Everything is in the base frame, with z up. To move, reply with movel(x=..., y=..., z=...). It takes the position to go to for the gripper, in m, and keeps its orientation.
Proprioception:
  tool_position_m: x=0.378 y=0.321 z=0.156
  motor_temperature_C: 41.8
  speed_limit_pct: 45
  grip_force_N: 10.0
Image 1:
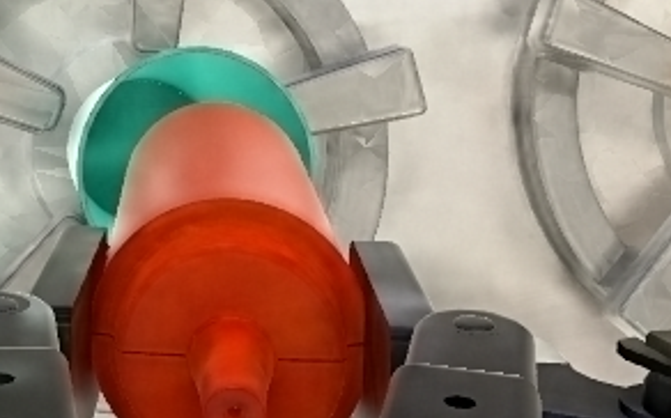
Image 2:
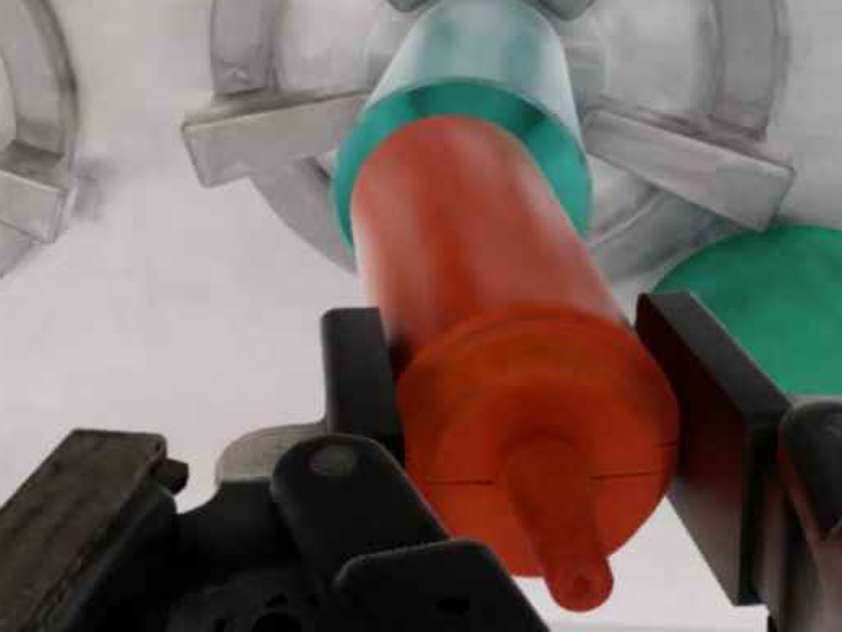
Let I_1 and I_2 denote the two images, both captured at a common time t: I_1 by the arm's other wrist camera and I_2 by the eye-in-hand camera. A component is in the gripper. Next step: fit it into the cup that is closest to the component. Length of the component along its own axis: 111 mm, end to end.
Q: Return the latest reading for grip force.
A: 10.0 N
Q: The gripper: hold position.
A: movel(x=0.378, y=0.321, z=0.156)
